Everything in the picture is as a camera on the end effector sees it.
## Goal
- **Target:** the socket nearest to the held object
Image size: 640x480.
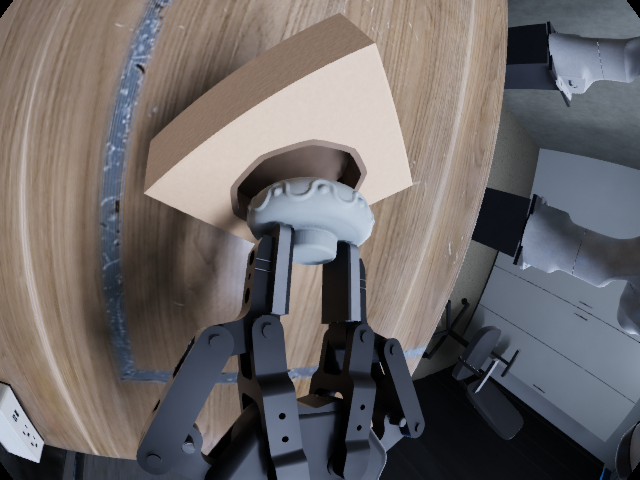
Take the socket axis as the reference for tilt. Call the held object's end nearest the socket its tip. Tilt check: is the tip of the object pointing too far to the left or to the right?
right
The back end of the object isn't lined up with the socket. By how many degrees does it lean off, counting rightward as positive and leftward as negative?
-18°
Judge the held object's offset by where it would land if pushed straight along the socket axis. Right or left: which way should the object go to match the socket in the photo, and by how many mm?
Left, 3 mm
